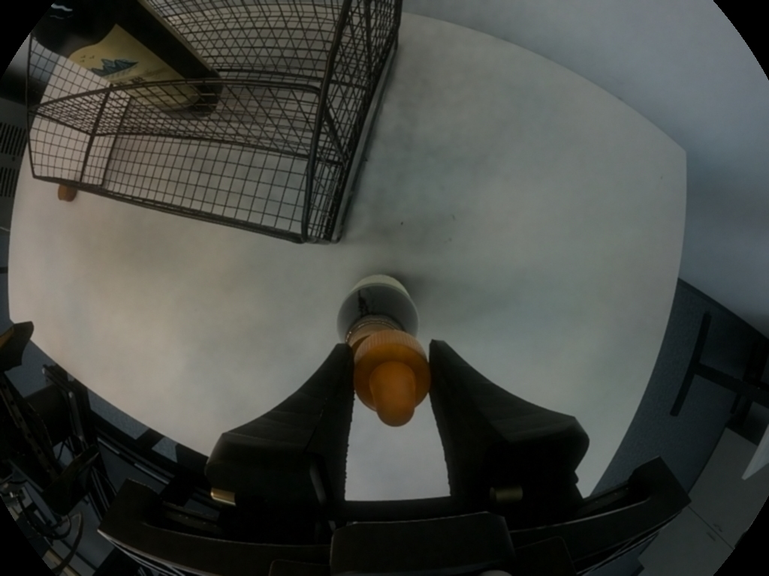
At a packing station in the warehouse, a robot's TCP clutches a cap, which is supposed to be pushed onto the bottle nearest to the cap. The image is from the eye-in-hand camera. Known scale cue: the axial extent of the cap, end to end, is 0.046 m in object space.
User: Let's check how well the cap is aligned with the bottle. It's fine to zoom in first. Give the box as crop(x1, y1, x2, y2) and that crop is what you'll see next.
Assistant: crop(300, 280, 450, 430)
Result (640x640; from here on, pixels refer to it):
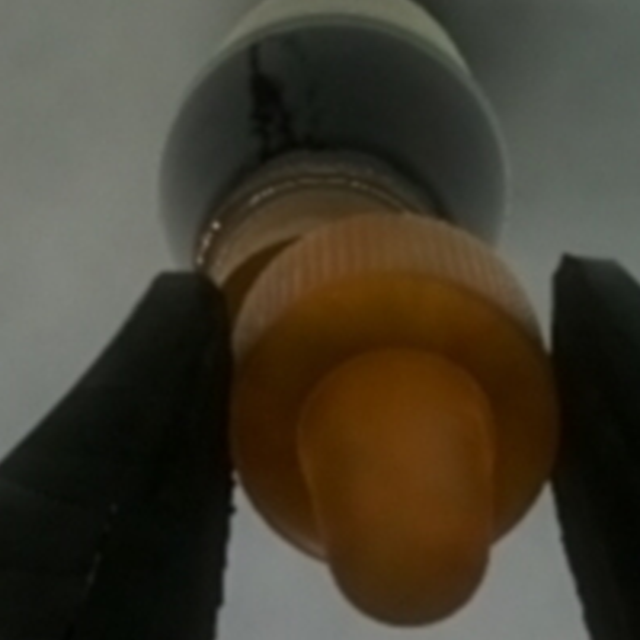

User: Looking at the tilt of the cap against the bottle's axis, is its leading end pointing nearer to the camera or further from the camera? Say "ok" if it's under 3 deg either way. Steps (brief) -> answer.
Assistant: Leading end at [387, 360]
30 mm back along its center line: [401, 486]
If it were straight, that would be at [395, 494]
The difference has a component of 7.7 px nearer to the camera
At about 10.94 px/mm, that's 7.7 / 10.94 = 0.7 mm
Its back end leans asin(0.7 / 30) = 1° that way, so its leading end points further from the camera
=> ok

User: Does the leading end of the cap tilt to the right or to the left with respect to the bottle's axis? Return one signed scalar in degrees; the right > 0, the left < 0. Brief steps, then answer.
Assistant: Leading end at [387, 360]
30 mm back along its center line: [401, 486]
If it were straight, that would be at [395, 494]
The difference has a component of 5.6 px to the right
At about 12.54 px/mm, that's 5.6 / 12.54 = 0.4 mm
Its back end leans asin(0.4 / 30) = 1° that way, so its leading end points to the left
=> -1

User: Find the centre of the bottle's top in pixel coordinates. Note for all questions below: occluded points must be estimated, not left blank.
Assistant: [320, 349]

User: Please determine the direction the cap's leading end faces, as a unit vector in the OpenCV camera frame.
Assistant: [-0.02, -0.10, 1.00]

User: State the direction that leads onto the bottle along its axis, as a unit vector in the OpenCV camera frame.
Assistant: [0.00, -0.12, 0.99]

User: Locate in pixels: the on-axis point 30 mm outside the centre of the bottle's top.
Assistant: [311, 476]

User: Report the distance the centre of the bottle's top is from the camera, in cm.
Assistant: 13.6 cm

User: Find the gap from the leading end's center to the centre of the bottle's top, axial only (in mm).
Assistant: 3.9 mm

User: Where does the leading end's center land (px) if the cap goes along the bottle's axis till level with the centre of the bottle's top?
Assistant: [386, 346]
